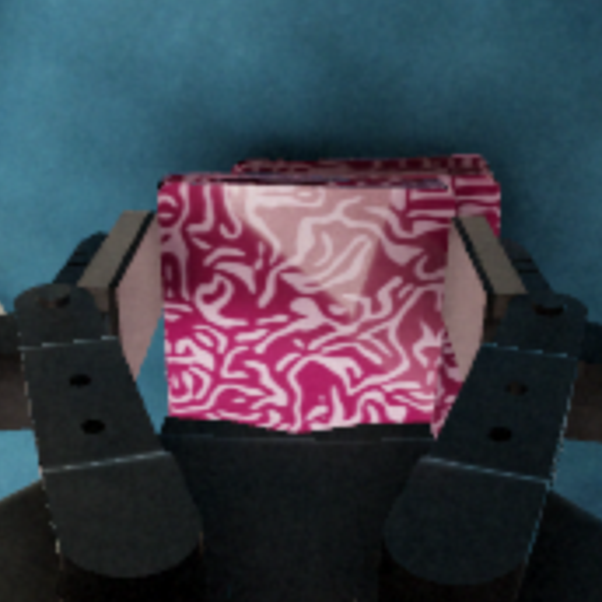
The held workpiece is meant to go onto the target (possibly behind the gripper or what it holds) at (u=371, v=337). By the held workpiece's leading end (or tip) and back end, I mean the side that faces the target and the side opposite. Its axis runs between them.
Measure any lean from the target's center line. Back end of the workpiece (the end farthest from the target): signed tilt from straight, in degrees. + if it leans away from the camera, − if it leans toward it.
-7°

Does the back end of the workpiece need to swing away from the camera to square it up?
Yes

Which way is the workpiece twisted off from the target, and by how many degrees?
Clockwise, 5°

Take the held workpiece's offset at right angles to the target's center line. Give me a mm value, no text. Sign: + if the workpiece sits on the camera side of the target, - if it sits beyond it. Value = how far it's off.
5

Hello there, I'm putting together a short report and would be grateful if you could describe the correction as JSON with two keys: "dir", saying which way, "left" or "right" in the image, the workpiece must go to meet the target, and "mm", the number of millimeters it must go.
{"dir": "right", "mm": 15}

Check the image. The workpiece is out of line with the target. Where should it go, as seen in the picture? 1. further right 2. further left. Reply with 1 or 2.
1

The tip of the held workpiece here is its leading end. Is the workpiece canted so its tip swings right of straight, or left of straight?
Left

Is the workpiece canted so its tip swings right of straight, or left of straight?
Left
